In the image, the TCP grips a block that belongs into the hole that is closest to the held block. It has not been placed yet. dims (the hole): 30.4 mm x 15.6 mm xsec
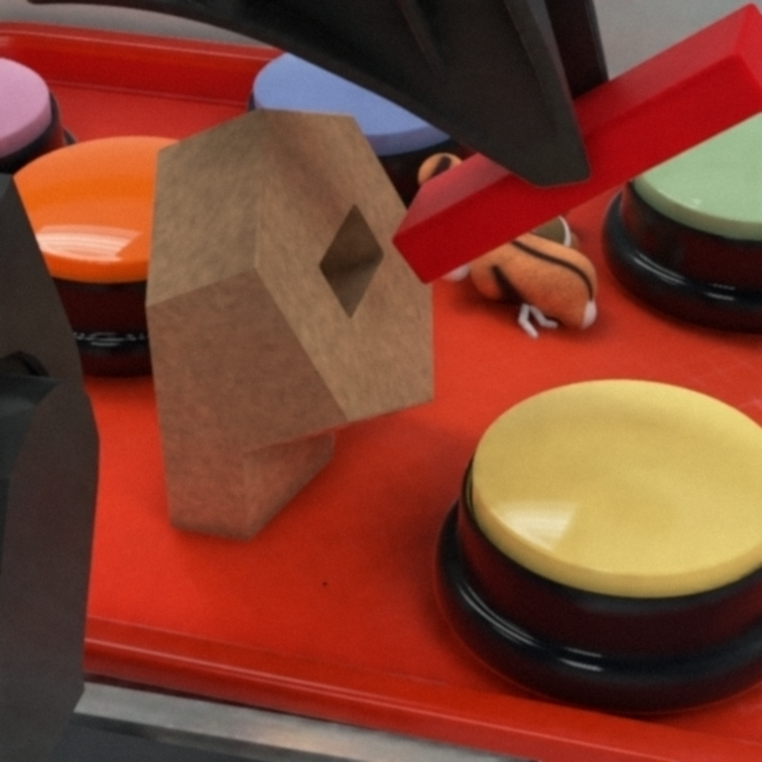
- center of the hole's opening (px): (352, 260)
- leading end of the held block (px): (422, 234)
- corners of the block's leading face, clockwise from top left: (421, 183), (454, 228), (422, 288), (387, 241)
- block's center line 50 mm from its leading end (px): (600, 139)
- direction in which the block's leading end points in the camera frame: [-0.76, 0.37, 0.53]
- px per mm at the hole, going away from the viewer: 2.0
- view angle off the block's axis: 61 deg

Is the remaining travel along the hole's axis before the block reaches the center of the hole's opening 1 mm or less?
no
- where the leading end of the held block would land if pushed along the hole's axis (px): (352, 259)
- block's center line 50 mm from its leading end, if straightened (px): (617, 166)

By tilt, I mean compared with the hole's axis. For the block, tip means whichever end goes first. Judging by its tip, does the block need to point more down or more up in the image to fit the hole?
up

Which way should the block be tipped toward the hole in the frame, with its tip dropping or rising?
rising

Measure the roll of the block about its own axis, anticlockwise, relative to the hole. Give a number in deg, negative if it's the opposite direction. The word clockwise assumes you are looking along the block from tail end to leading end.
-1

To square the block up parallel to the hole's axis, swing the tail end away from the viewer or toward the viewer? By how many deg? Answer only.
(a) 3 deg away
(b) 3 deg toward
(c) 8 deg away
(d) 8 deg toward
a

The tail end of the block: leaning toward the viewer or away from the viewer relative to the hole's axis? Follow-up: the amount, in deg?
toward, 3 deg

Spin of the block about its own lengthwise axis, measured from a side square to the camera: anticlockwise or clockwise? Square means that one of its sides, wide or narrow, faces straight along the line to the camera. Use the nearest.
anticlockwise
